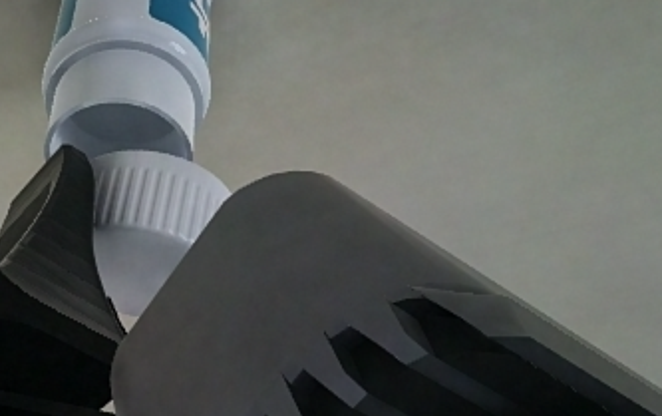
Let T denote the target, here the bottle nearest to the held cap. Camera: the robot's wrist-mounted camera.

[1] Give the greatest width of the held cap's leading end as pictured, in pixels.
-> 171 px

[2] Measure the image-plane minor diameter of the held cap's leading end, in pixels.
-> 99 px

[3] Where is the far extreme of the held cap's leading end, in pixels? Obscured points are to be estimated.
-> [147, 250]

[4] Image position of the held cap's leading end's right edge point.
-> [236, 219]

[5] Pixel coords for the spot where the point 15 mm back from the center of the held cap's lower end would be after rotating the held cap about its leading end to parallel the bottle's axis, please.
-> [147, 256]

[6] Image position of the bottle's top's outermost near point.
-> [122, 97]

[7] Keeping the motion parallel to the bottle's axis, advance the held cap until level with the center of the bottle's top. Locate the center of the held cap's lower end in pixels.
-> [152, 190]

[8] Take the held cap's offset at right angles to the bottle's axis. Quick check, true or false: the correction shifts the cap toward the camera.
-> True

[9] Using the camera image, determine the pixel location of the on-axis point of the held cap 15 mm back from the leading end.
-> [139, 264]

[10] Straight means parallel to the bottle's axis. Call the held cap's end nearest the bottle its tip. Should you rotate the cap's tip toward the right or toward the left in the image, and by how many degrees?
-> Toward the left, 5.5°

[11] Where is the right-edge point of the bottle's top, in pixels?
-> [192, 164]

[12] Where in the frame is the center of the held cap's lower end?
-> [151, 204]

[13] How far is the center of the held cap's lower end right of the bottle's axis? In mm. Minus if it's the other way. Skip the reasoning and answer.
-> +8

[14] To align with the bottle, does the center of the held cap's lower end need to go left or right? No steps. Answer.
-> left

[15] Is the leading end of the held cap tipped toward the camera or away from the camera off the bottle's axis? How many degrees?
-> toward, 10.7 degrees

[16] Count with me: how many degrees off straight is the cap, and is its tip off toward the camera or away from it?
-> 10.7 degrees, toward the camera.

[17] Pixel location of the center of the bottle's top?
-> [117, 157]

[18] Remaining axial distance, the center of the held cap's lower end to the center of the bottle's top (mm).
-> 4 mm
